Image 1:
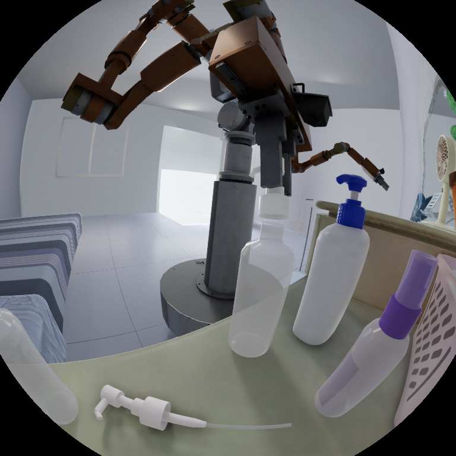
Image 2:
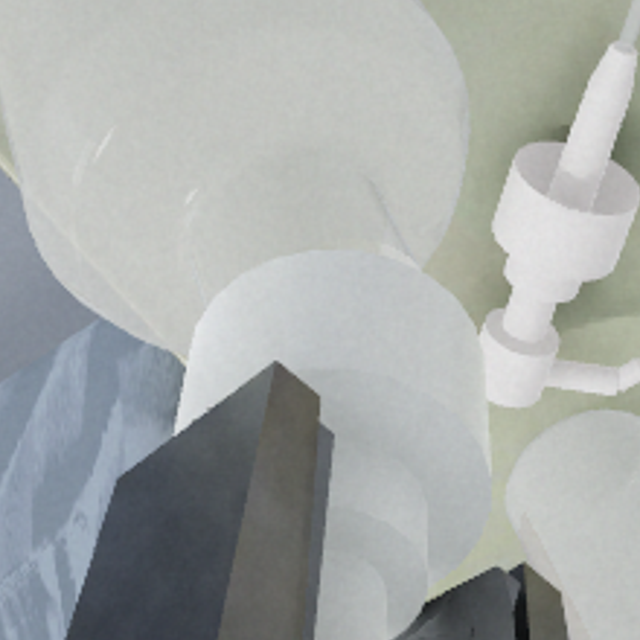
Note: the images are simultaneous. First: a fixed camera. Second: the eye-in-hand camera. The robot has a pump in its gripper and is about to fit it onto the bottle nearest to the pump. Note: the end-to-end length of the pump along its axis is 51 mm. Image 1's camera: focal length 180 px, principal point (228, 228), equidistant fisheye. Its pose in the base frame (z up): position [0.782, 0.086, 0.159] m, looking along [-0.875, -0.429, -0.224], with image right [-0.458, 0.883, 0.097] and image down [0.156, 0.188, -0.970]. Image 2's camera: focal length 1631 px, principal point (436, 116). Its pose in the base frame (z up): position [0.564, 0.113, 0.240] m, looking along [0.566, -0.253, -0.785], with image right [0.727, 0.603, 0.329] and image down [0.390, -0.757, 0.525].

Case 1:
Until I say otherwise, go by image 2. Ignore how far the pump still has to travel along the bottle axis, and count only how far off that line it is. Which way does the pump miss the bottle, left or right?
left

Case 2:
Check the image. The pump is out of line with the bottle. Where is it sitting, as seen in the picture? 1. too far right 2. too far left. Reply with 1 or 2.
2

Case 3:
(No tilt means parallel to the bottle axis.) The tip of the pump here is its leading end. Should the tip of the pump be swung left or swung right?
It should be swung left.

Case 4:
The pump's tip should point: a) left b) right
a

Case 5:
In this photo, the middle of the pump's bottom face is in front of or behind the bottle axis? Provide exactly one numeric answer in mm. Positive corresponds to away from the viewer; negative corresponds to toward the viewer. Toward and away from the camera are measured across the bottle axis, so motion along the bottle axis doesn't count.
-0.2

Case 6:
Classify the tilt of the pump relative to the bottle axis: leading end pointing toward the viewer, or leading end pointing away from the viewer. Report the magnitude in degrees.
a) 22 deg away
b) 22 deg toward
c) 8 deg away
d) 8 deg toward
c

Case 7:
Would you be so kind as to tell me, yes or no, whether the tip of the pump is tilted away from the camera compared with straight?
Yes

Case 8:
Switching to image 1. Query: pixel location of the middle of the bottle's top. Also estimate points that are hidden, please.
(270, 240)

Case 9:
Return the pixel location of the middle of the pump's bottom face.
(274, 217)

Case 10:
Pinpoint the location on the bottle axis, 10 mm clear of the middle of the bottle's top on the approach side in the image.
(272, 228)

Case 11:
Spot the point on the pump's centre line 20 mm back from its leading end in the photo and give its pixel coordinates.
(274, 193)

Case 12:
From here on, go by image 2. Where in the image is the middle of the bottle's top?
(288, 237)

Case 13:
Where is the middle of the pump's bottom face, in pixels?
(337, 367)

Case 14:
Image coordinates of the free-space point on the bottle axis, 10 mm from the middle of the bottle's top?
(317, 302)

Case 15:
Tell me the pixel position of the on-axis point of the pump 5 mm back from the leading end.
(333, 406)

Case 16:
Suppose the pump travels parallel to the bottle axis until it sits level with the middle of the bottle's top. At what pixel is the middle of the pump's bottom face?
(281, 238)

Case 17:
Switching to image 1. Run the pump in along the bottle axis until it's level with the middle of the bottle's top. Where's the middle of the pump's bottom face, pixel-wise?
(270, 240)

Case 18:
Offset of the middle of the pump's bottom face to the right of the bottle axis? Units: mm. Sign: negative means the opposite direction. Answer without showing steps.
-0.3
